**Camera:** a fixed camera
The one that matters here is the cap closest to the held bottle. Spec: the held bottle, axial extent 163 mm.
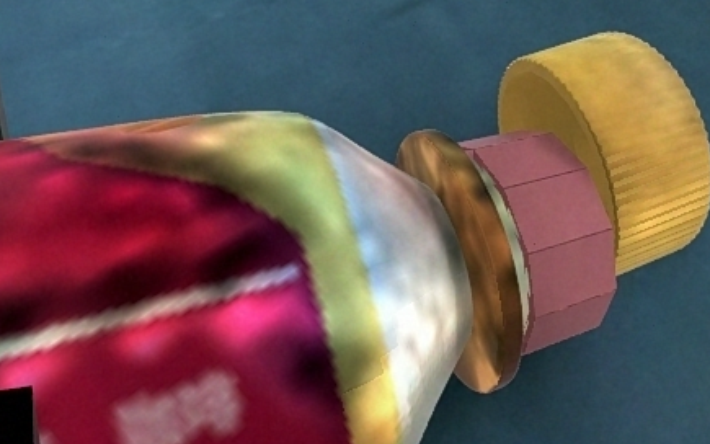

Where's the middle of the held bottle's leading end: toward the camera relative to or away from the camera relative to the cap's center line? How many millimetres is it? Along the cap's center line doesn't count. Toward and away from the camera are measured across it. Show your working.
Leading end at x=547, y=230, cap at x=546, y=174
Gap along the axis ≈ 4.0 mm
Pushed straight in, it lands at x=569, y=221
Its miss has a component of 3.9 px toward the camera
Scale that way ≈ 2.43 px/mm
Offset = 3.9 / 2.43 = 1.6 mm
Answer: Toward, 1.6 mm
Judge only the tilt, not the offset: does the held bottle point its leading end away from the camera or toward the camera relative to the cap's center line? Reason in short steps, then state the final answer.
If it were straight, the held bottle would be seen about 70° from end-on
It's seen about 60° from end-on
Its tail end leans 70 - 60 = 10° toward the camera, so its leading end points away from the camera
Answer: Away
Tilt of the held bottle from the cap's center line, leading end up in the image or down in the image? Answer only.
Down
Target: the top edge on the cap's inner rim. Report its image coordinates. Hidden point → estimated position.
x=509, y=78
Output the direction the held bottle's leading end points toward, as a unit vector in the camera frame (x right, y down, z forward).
[0.91, -0.23, 0.35]
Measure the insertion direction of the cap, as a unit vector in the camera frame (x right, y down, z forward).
[0.92, -0.33, 0.20]
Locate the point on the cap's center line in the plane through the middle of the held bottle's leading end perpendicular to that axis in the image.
x=524, y=182
